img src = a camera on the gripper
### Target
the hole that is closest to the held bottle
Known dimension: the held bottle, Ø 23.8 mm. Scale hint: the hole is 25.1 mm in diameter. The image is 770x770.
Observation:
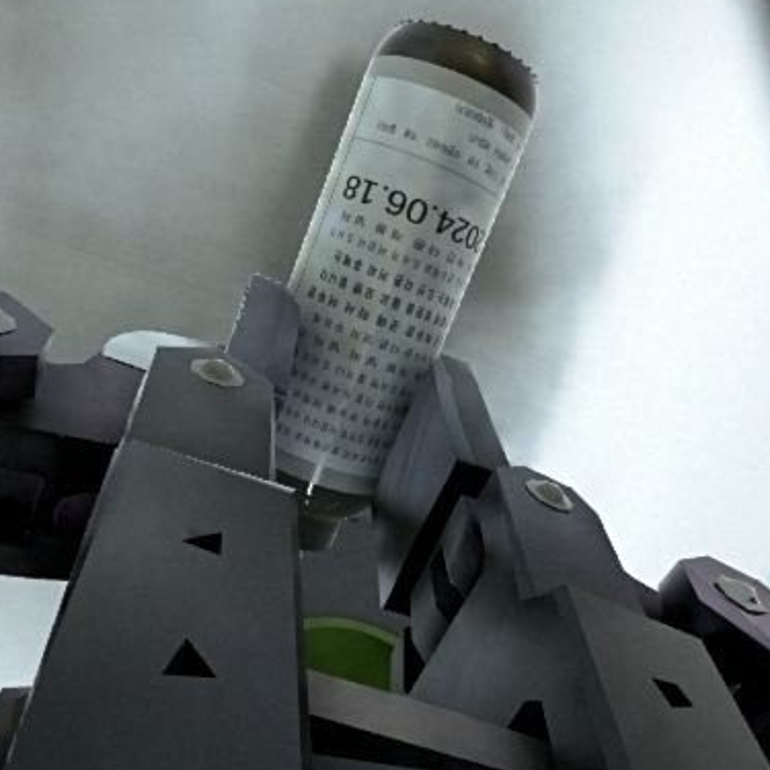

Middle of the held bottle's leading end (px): (283, 525)
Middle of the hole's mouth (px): (354, 675)
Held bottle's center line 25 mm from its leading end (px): (342, 374)
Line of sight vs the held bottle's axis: 71 degrees
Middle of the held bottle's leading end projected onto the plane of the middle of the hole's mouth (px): (253, 638)
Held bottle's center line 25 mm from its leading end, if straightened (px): (323, 373)
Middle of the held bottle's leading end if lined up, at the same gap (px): (390, 562)
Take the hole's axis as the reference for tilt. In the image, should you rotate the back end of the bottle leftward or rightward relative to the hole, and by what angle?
Leftward, 6°
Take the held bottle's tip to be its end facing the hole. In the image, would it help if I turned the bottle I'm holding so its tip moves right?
Yes
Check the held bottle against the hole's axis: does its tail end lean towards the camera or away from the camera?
Away
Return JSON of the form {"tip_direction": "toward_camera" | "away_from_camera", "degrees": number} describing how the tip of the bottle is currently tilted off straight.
{"tip_direction": "toward_camera", "degrees": 8}
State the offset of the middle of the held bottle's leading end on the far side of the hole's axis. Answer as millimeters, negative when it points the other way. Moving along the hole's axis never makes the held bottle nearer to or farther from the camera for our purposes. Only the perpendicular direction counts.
2
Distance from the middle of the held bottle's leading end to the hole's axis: 17 mm
